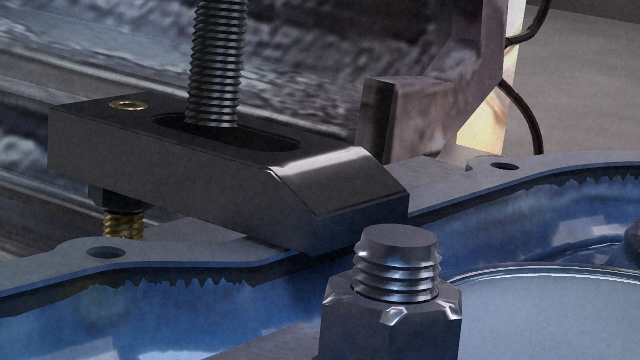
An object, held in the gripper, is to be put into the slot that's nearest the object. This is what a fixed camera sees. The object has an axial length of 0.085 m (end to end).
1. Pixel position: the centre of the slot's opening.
(223, 131)
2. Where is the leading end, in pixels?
(210, 123)
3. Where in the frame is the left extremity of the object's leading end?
(183, 120)
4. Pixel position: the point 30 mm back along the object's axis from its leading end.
(220, 14)
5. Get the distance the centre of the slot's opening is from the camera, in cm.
39.1 cm
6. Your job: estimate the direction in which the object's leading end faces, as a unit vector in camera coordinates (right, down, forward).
[-0.10, 0.99, 0.12]
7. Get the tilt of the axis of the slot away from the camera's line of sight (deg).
76°
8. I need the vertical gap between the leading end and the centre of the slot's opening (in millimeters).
2.0 mm
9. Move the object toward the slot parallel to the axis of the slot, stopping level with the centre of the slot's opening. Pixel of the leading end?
(210, 130)
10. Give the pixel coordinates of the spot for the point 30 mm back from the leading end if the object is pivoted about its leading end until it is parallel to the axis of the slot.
(217, 15)
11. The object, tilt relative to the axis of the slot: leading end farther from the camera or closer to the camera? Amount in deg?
Closer, 9°
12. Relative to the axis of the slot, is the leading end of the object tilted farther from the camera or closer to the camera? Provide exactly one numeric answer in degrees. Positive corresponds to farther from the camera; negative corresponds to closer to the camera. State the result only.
-9
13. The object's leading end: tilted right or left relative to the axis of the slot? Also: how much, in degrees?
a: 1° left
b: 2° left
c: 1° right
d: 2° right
b
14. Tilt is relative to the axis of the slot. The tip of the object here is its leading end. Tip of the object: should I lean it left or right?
Right.
